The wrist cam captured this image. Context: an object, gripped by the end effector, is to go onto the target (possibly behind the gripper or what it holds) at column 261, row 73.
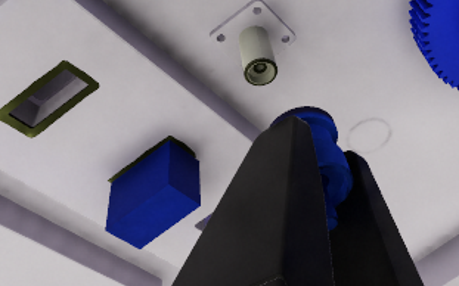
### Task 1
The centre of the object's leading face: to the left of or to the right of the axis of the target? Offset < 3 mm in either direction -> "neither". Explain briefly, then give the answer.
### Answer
Leading end at [300, 131], target at [261, 73]
Gap along the axis ≈ 25.6 mm
Pushed straight on, it lands at [280, 57]
Its miss has a component of 22.3 px to the right
Scale that way ≈ 4.1 px/mm
Offset = 22.3 / 4.1 = 5.4 mm
Answer: right
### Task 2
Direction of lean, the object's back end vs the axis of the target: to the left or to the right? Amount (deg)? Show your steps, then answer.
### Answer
Leading end at [300, 131]
20 mm back along its center line: [325, 213]
If it were straight, that would be at [322, 214]
The difference has a component of 3.1 px to the right
At about 5.8 px/mm, that's 3.1 / 5.8 = 0.5 mm
Its back end leans asin(0.5 / 20) = 1° that way, so its leading end points to the left
Answer: 1° right
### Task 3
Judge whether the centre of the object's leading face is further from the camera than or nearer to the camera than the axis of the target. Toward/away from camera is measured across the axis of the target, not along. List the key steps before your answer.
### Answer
Leading end at [300, 131], target at [261, 73]
Gap along the axis ≈ 25.6 mm
Pushed straight on, it lands at [280, 57]
Its miss has a component of 11.1 px nearer to the camera
Scale that way ≈ 3.22 px/mm
Offset = 11.1 / 3.22 = 3.4 mm
Answer: nearer
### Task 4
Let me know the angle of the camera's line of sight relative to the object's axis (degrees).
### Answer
46
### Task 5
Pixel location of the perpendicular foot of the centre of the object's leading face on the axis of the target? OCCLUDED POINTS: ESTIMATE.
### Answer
[277, 150]
